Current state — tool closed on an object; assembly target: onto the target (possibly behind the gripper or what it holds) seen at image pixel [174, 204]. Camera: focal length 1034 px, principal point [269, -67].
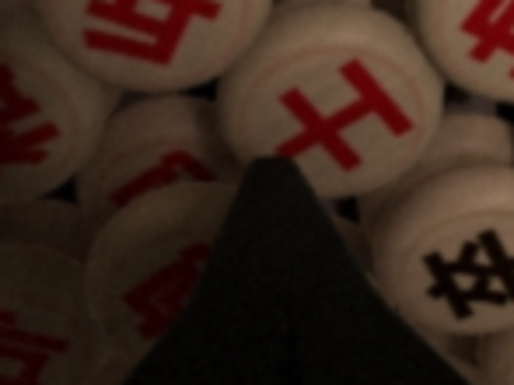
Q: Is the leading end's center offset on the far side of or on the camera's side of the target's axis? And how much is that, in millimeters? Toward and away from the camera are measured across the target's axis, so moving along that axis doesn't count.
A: 0.2 mm to the far side
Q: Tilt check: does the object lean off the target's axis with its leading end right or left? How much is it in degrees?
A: 1 deg right
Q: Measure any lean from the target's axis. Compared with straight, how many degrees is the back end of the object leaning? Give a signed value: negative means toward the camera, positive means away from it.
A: -7°
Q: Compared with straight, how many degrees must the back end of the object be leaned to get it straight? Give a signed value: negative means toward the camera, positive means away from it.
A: +7°
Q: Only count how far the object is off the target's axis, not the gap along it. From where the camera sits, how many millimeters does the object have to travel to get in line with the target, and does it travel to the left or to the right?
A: 3.6 mm, to the left
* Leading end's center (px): [199, 260]
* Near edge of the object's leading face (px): [205, 175]
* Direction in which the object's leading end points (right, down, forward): [-0.01, -0.38, 0.93]
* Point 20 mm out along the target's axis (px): [164, 329]
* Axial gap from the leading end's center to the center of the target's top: 9.2 mm
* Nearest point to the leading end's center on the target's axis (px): [170, 257]
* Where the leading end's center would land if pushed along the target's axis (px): [201, 206]
